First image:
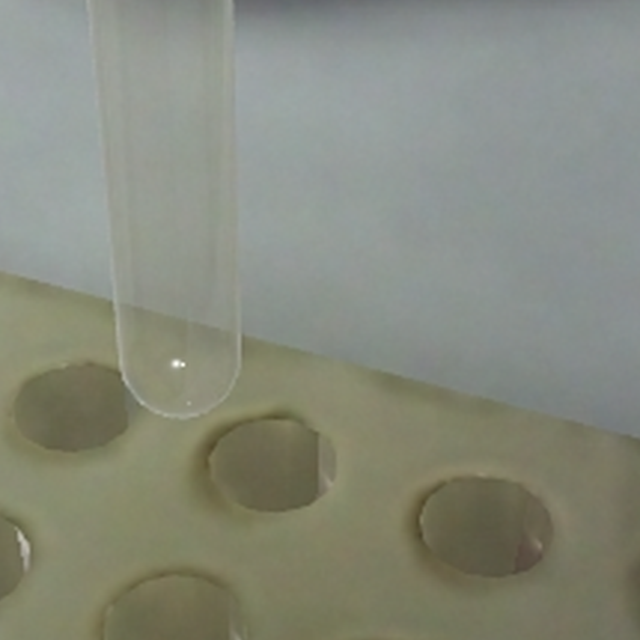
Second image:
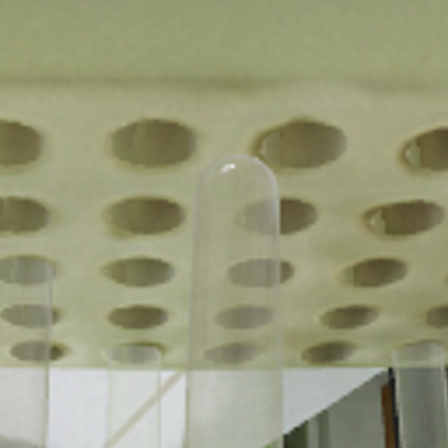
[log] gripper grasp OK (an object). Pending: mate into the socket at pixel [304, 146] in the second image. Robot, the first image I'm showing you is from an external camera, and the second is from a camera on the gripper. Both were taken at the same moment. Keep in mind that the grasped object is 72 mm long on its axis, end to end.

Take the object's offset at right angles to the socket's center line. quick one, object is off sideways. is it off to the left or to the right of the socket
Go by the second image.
to the left

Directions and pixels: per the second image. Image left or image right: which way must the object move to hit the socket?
Image right

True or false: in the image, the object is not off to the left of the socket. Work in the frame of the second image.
False

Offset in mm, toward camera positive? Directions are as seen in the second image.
2.5 mm

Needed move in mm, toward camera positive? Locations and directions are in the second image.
-2.5 mm

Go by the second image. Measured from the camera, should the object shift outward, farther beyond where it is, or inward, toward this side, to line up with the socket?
Outward

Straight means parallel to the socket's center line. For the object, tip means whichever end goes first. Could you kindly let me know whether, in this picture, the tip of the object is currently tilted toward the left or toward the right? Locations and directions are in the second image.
The tip is tilted toward the right.

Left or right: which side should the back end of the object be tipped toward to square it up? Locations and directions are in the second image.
Right

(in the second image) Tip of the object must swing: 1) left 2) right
1

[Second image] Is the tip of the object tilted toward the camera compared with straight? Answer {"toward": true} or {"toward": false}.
{"toward": false}
